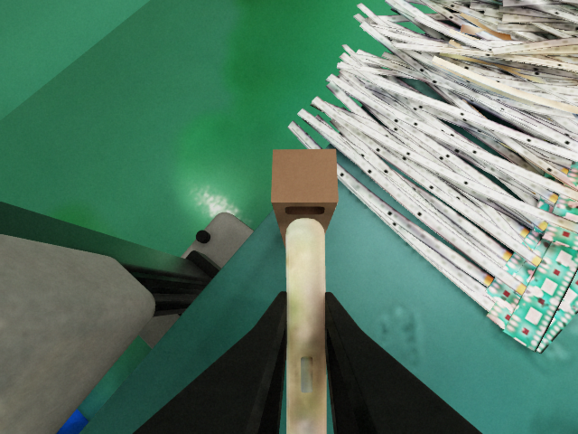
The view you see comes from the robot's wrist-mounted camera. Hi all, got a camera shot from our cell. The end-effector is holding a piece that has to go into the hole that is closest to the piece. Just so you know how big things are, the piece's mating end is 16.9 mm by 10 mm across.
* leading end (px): (305, 218)
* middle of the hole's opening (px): (304, 210)
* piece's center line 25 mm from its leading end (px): (305, 275)
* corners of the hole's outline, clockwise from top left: (284, 206), (325, 206), (323, 214), (285, 214)
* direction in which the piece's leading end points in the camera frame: [0.00, -1.00, 0.05]
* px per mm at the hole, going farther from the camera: 0.7
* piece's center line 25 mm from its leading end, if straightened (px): (305, 276)
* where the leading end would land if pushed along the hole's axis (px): (304, 204)

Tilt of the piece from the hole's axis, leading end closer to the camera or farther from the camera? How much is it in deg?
15° closer

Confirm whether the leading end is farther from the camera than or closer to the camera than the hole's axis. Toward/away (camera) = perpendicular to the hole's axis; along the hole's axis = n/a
closer

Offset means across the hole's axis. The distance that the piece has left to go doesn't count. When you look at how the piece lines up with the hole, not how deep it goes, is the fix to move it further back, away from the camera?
Yes

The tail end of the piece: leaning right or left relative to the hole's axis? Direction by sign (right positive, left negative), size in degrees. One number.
0

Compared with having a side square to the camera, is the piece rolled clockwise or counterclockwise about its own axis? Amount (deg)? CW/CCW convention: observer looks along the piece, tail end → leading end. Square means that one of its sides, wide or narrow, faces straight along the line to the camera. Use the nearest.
3° clockwise
